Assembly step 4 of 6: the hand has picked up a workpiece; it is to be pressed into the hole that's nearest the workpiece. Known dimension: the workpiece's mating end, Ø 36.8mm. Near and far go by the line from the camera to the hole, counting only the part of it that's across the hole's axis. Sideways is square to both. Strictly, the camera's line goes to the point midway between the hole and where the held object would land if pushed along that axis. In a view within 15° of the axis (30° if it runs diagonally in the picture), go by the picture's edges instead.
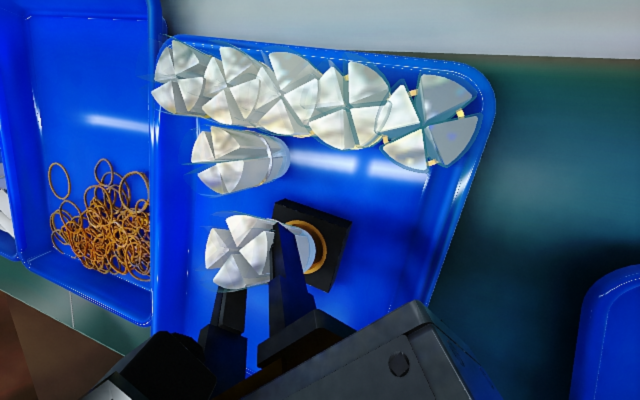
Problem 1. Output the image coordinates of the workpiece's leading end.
x=295, y=251

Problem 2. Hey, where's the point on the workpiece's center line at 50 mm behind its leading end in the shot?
x=254, y=250

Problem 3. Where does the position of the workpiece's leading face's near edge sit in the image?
x=312, y=237

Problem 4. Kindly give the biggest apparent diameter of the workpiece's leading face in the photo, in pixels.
47 px

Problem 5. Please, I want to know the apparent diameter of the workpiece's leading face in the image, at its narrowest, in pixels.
40 px

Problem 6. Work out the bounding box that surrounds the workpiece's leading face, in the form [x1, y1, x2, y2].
[275, 228, 316, 275]

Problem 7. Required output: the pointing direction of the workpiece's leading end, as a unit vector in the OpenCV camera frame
[0.41, 0.19, 0.89]

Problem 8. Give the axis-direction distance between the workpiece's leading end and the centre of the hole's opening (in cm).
0.77 cm

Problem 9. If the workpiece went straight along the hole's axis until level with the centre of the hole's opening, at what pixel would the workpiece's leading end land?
x=299, y=247

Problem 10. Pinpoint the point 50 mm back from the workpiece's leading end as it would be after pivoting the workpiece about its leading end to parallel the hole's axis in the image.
x=260, y=282

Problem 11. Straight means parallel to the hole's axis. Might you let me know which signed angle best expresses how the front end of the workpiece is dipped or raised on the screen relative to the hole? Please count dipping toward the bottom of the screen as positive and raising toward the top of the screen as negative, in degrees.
+20°
